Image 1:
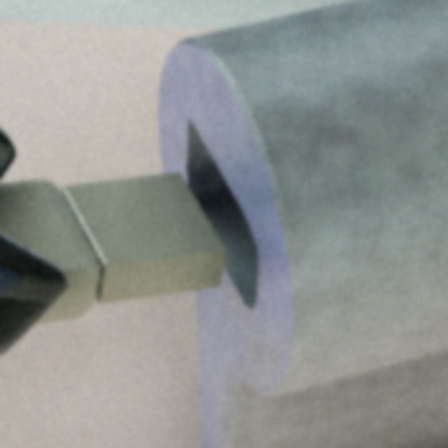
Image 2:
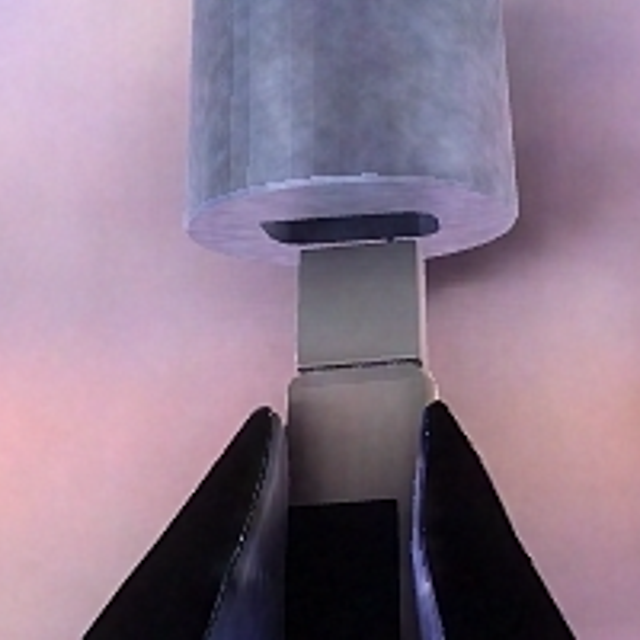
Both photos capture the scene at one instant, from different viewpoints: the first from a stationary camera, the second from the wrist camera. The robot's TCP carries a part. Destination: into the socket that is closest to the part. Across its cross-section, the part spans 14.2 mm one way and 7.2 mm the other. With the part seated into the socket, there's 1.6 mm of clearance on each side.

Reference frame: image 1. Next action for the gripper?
Tilt the part's tail end 5.8° down in the image and 6.1° away from the camera, pivoting on its leading end. Twist it 4.2° clockwise, as seen from its tail end. Then push it straight in.

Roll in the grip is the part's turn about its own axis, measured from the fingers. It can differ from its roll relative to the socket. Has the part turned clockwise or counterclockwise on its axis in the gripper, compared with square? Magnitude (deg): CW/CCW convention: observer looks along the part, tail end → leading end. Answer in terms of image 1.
Counterclockwise, 6.2°

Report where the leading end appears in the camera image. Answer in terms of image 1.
(200, 228)

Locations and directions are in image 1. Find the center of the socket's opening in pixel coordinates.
(221, 217)

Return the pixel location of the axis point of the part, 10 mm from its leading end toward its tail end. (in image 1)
(99, 242)

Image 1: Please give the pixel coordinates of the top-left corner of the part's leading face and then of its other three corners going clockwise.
(180, 169), (229, 249), (222, 288), (173, 208)

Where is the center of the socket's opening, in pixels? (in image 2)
(353, 229)

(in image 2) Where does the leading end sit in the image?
(361, 250)

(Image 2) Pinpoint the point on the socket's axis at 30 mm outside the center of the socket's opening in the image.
(360, 556)

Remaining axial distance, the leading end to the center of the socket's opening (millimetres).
2.3 mm

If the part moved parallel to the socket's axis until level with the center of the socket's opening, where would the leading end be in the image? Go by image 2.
(361, 227)

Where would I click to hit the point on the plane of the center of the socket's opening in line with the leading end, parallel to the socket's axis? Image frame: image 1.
(224, 222)

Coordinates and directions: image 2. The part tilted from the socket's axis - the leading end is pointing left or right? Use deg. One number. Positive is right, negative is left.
+1.2

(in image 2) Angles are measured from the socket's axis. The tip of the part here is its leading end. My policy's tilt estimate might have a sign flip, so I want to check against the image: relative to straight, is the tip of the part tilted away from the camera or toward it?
The tip is tilted away from the camera.
